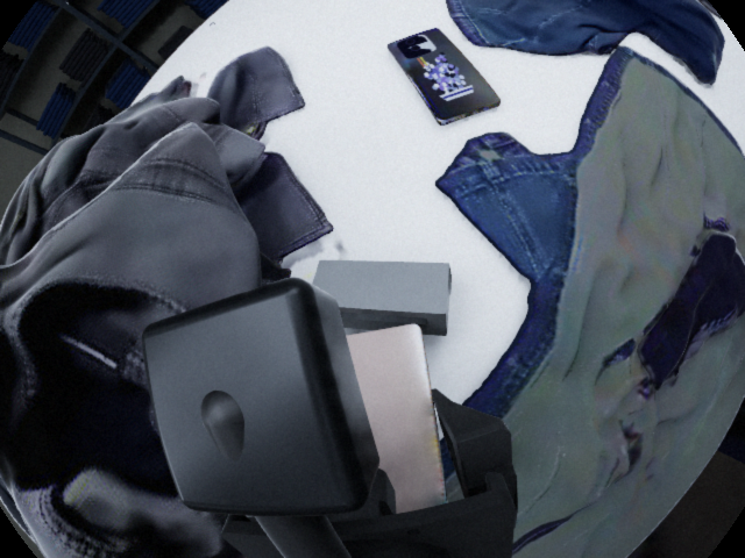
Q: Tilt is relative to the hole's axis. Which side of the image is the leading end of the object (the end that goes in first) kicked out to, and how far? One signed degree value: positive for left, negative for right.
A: 15°
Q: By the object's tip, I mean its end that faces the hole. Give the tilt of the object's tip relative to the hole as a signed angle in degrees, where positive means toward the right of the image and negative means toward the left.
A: -15°
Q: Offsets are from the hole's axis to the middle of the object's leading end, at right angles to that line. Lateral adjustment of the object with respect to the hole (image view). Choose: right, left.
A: Right
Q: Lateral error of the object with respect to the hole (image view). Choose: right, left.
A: Left
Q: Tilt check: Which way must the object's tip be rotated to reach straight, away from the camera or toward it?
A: The tip must be rotated 6° toward the camera.
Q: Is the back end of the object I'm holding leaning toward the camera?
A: Yes.
